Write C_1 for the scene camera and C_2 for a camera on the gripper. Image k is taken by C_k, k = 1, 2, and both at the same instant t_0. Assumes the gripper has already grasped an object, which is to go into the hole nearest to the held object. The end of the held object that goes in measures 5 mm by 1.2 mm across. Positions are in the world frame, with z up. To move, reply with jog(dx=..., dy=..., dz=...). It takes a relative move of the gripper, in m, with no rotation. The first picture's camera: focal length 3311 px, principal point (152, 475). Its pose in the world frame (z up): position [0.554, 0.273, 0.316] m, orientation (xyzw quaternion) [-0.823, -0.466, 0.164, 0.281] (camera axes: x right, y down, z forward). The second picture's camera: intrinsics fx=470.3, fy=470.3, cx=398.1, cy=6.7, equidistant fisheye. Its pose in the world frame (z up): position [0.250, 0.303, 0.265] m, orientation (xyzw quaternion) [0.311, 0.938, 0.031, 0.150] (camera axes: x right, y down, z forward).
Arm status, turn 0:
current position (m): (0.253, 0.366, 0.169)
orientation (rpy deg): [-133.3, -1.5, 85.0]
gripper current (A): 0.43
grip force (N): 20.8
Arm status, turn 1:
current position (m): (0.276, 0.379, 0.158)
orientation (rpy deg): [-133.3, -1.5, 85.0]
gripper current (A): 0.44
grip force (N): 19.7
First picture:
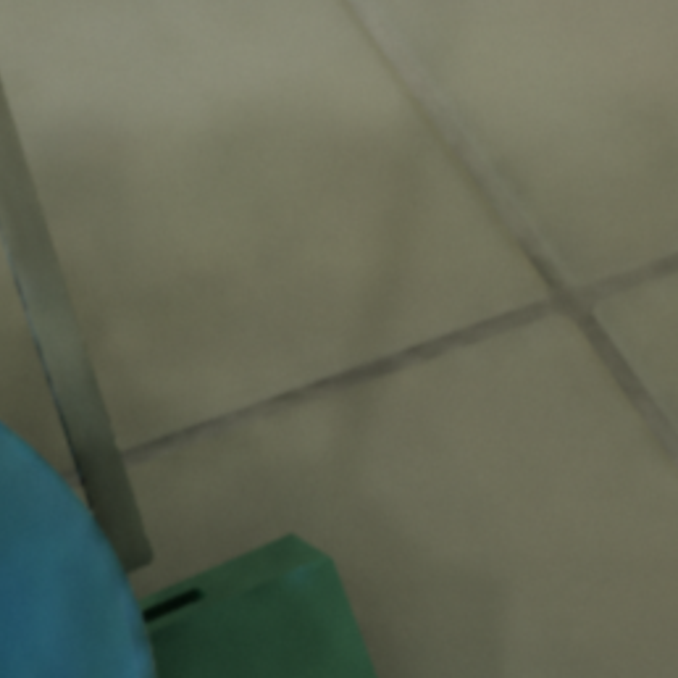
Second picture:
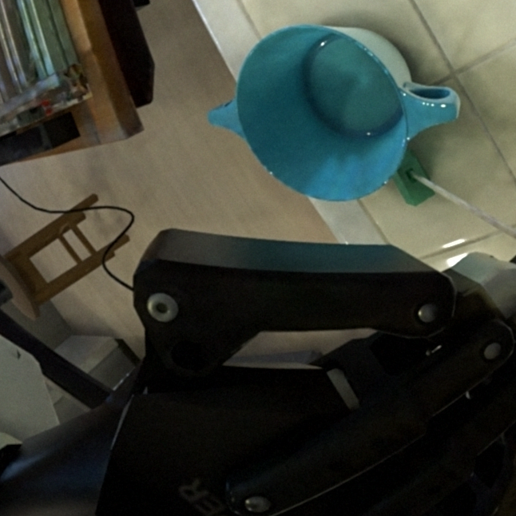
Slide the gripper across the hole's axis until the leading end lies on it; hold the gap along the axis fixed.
jog(dx=0.000, dy=0.002, dz=0.000)

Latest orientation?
[-133.3, -1.5, 85.0]

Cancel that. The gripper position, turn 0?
(0.253, 0.366, 0.169)
